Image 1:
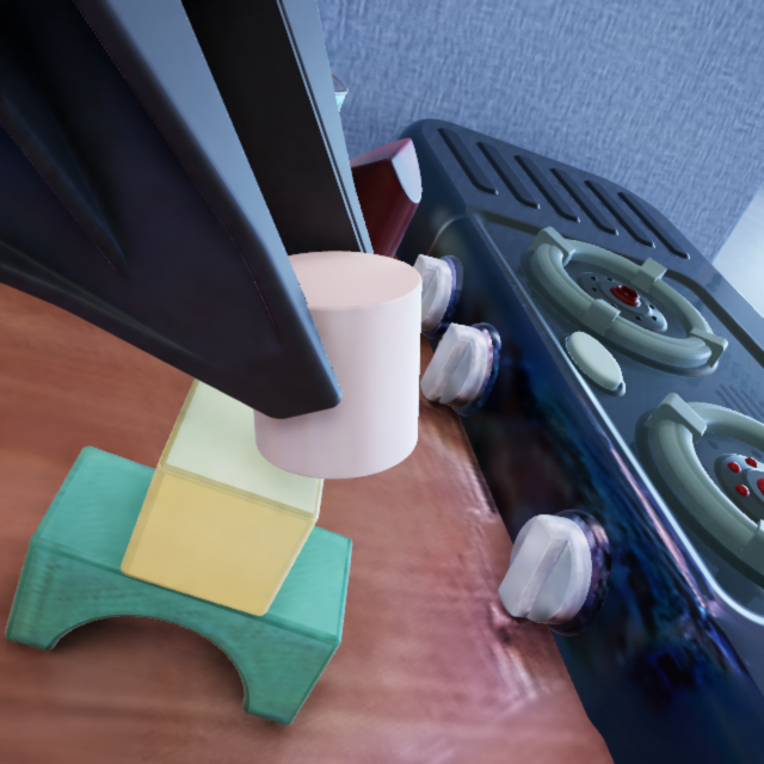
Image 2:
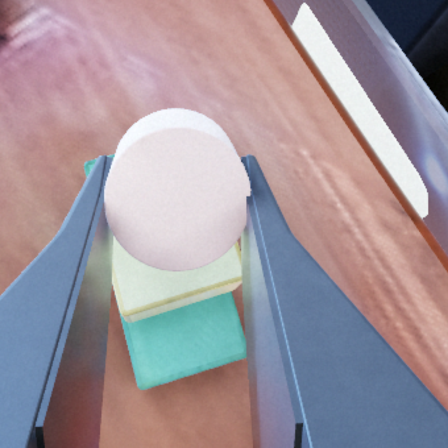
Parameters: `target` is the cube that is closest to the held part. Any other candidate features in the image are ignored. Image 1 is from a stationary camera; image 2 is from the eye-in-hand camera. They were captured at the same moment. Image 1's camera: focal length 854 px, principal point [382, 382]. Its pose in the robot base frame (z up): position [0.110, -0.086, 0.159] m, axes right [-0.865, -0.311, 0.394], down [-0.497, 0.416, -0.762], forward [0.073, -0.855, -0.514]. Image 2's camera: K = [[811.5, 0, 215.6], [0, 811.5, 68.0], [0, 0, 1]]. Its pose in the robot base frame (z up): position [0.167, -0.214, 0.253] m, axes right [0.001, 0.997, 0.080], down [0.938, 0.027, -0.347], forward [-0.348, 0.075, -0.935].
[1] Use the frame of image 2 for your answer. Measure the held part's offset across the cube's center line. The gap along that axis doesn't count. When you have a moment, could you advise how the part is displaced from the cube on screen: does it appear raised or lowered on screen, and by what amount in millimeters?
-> Raised, 13.7 mm

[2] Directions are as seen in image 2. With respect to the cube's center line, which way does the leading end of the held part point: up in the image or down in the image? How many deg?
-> Up, 24°

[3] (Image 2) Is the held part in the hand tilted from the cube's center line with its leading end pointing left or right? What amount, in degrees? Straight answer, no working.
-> 0°
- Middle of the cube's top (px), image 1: [254, 438]
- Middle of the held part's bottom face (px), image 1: [336, 437]
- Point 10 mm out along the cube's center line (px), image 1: [271, 398]
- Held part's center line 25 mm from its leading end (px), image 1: [334, 304]
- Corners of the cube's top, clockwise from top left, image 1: [196, 366], [334, 417], [320, 520], [156, 465]
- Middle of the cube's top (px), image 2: [168, 237]
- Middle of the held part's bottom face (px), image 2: [175, 170]
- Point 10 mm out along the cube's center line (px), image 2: [169, 230]
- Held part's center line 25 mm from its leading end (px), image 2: [177, 194]
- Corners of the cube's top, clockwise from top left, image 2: [88, 197], [212, 160], [250, 278], [121, 320]
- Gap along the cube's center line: 10.6 mm
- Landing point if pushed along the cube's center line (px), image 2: [174, 180]
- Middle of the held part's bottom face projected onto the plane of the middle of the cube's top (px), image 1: [315, 479]

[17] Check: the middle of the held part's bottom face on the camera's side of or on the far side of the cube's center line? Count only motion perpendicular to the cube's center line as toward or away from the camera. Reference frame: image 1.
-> Camera's side

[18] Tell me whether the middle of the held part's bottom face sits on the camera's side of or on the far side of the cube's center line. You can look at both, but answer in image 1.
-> Camera's side

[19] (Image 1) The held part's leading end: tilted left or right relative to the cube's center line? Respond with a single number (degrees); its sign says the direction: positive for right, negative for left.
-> 24
